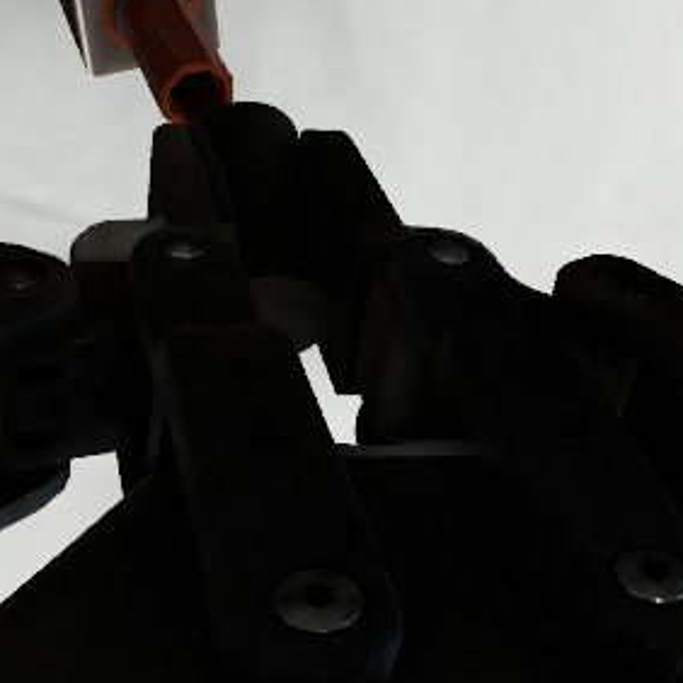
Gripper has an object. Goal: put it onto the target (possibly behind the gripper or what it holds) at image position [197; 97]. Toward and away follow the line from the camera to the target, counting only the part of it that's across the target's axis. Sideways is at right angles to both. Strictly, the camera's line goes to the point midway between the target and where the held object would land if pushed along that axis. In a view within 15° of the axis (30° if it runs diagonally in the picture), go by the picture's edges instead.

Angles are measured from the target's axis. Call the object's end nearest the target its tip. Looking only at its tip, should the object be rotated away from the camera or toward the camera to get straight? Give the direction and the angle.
Away from the camera, 2°
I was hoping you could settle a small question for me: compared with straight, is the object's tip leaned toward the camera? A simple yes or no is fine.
Yes
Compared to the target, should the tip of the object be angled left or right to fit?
Left.
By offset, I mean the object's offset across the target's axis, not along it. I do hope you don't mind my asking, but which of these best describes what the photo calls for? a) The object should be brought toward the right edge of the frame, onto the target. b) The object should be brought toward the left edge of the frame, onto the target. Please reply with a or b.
b
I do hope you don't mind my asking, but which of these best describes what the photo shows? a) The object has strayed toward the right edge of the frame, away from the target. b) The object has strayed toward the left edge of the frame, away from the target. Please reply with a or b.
a
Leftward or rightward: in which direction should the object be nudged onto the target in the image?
Leftward
